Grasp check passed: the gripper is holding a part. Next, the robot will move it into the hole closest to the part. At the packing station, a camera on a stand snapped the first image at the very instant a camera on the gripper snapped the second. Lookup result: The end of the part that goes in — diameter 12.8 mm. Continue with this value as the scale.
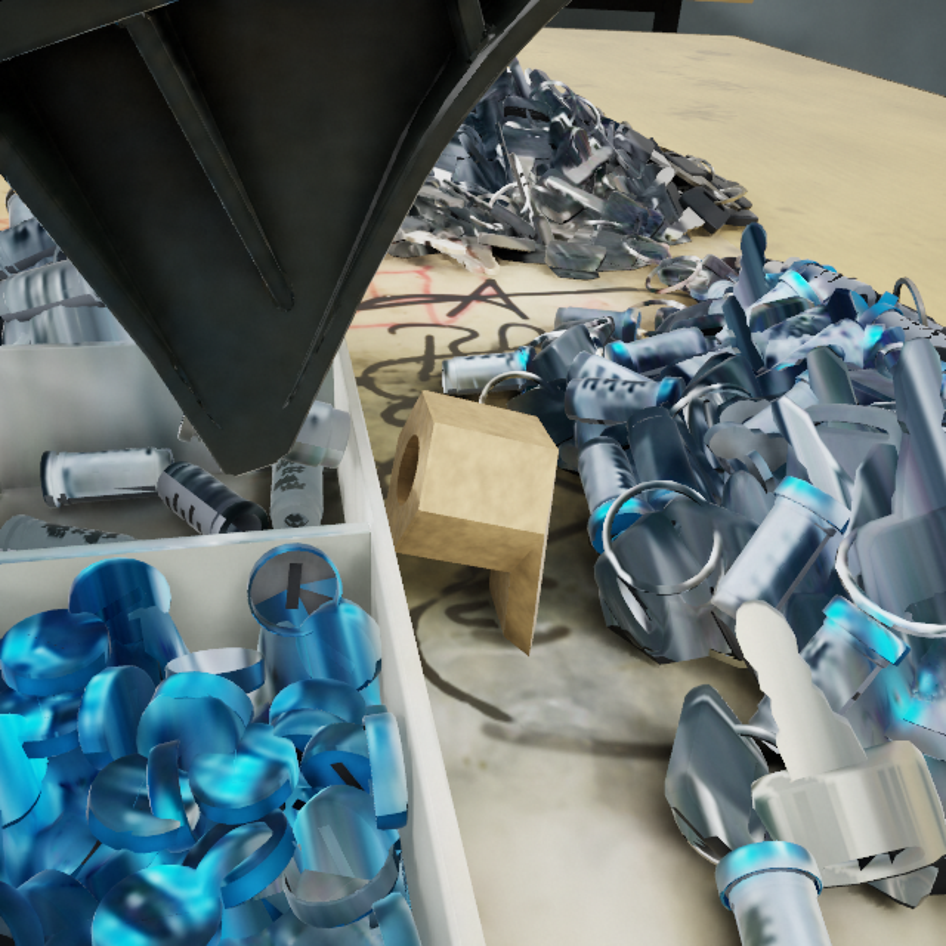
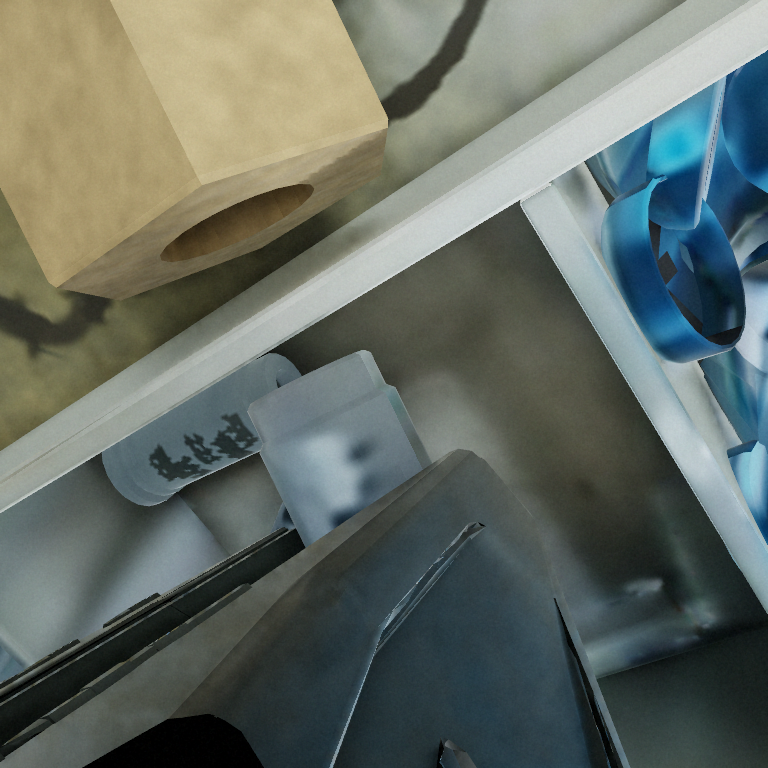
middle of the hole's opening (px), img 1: (407, 469)
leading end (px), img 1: (342, 440)
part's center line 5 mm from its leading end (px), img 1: (317, 434)
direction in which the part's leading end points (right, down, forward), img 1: [0.91, 0.23, 0.35]
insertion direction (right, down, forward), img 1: [0.93, 0.20, 0.30]
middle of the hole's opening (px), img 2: (238, 224)
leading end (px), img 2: (307, 377)
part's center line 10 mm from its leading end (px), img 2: (358, 483)
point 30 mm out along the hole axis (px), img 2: (383, 519)
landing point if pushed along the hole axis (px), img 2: (227, 216)
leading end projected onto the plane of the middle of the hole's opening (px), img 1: (415, 456)

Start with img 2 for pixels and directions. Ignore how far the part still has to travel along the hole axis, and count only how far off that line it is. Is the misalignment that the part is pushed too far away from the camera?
No

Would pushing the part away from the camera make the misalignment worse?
No

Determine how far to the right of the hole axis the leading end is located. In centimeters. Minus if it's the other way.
-0.05

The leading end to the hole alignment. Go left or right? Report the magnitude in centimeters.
right, 0.05 cm

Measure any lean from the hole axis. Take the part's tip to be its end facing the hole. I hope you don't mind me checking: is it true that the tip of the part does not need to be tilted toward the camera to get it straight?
No

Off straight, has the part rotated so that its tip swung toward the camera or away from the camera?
Away from the camera

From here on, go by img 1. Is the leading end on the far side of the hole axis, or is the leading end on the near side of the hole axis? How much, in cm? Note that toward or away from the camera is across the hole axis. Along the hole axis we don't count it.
near side, 0.39 cm

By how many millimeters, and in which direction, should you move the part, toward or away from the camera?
3.9 mm away from the camera

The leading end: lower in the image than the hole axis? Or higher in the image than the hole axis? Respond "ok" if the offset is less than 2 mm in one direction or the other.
higher

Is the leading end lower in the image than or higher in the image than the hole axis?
higher
